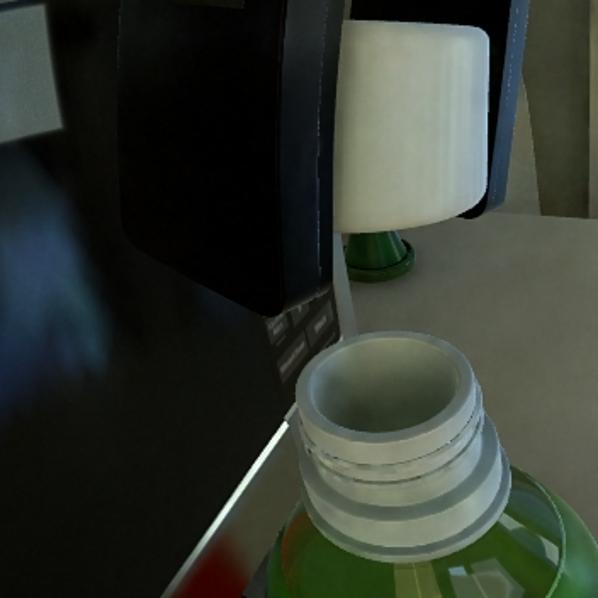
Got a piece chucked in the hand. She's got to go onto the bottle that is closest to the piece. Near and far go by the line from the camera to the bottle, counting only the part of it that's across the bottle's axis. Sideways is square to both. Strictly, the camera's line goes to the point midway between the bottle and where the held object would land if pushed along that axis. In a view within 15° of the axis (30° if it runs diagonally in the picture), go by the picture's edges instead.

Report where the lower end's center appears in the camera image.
(341,193)

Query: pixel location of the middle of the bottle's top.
(383,380)

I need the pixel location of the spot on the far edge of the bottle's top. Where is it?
(373,330)

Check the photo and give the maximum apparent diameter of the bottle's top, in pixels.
181 px

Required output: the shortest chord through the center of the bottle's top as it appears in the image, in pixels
112 px

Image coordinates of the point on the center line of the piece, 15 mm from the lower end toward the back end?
(342,46)

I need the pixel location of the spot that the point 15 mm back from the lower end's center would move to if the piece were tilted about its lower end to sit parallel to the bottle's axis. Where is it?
(325,48)

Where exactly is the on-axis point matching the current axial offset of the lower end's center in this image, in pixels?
(349,164)

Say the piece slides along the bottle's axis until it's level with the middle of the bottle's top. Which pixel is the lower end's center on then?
(382,422)

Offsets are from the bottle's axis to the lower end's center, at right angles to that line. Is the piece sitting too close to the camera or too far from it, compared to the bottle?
Too close

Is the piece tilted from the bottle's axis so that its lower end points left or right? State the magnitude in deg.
Left, 6.3°

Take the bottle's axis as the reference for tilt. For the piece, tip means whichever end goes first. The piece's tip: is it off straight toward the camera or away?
Toward, by 7.7°.

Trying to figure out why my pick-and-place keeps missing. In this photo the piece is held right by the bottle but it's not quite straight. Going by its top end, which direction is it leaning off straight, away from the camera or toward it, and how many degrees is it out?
Away from the camera, 7.7°
